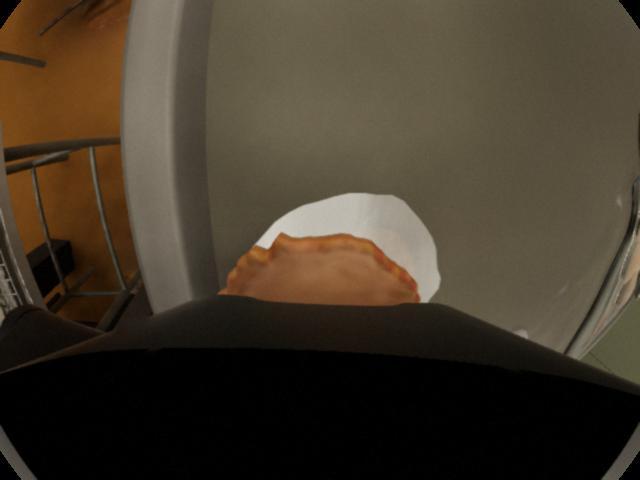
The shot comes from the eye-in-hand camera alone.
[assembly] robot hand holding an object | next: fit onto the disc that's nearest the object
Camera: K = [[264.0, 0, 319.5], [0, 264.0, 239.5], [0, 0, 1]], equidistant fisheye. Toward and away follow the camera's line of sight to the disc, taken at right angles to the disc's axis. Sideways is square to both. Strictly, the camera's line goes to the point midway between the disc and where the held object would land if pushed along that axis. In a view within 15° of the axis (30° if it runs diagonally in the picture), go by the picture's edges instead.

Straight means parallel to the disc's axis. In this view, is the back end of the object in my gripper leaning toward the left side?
Yes
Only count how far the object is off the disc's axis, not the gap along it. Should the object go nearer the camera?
No
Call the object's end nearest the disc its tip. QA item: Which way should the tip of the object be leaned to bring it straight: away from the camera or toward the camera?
The tip should be leaned 10° away from the camera.
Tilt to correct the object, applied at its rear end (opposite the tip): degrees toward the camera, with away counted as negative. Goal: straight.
10°
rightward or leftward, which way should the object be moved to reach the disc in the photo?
rightward
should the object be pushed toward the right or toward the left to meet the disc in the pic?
toward the right
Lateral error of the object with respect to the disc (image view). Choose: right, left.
Left
